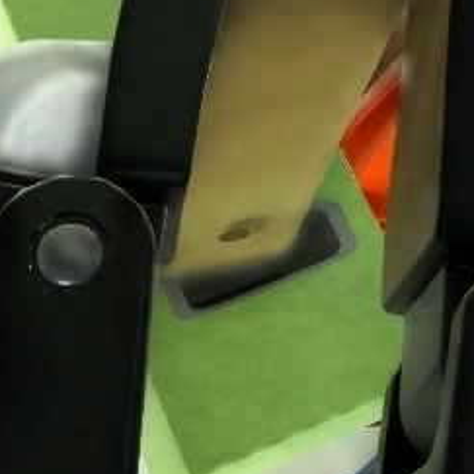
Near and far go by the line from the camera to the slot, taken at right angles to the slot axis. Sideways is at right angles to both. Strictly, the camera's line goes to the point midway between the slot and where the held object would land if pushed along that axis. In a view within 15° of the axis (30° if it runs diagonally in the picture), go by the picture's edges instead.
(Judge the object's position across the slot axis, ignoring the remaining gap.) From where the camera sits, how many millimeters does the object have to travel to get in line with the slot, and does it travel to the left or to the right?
7 mm, to the right
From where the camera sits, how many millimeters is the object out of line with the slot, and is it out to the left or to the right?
7 mm, to the left
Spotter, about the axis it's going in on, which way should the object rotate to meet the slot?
Counterclockwise
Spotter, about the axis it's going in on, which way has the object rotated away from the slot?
Clockwise
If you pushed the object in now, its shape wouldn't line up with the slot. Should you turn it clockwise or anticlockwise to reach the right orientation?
Turn it anticlockwise.
